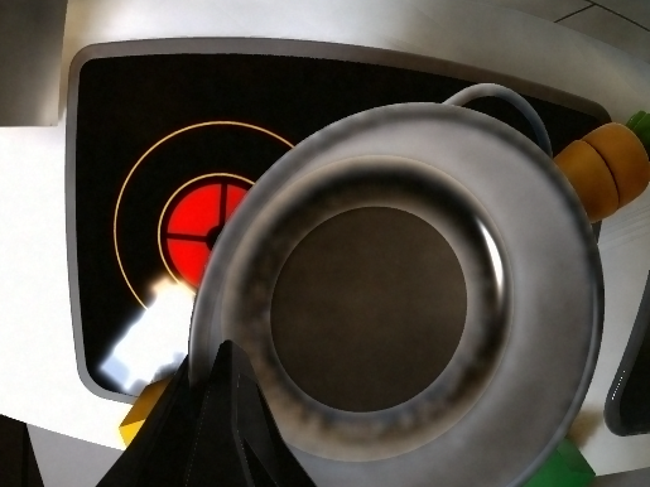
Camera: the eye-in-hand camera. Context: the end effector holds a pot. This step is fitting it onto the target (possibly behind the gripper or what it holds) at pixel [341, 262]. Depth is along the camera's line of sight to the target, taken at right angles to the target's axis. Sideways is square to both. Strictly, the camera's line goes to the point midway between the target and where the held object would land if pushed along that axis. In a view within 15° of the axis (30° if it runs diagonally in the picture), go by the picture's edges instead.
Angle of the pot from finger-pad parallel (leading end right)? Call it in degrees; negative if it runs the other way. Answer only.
-11
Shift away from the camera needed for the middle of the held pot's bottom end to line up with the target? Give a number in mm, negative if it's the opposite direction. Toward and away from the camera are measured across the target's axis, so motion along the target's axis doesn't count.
-10
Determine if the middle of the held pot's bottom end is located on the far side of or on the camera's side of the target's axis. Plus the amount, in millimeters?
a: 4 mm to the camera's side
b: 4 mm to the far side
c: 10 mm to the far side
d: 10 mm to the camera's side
c
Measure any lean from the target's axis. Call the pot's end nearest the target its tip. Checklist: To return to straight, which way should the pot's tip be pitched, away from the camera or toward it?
The tip should be pitched 6° toward the camera.
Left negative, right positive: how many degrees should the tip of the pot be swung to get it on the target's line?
13°
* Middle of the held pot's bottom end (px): x=376, y=314
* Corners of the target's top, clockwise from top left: x=80, y=59, x=605, y=120, x=526, y=432, x=88, y=386
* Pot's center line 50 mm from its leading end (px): x=439, y=355
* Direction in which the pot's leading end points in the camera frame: [-0.02, -0.11, 0.99]
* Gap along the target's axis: 43 mm
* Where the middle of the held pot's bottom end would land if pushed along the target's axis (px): x=362, y=278
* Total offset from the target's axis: 12 mm
